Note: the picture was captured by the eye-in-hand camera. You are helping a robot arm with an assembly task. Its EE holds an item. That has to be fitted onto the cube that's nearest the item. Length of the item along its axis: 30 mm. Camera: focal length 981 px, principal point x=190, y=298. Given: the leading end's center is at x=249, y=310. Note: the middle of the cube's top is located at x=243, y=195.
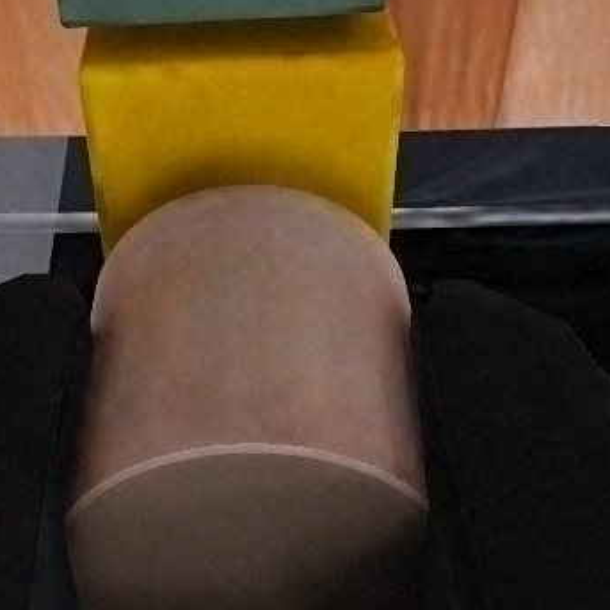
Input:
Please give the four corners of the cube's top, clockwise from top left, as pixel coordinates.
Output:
x=72, y=68, x=409, y=53, x=387, y=302, x=108, y=311

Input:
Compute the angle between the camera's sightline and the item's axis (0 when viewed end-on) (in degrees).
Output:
41

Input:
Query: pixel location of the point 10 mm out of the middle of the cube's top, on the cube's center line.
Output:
x=245, y=257

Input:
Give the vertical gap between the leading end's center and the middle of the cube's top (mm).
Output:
10

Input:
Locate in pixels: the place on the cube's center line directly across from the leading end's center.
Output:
x=245, y=254

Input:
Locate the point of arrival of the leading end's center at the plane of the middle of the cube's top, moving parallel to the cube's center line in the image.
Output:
x=247, y=249

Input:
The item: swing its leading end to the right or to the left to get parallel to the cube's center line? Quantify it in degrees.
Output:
1° left

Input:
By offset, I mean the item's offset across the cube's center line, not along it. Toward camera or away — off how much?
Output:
7 mm away from the camera.

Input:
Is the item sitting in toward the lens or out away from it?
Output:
out
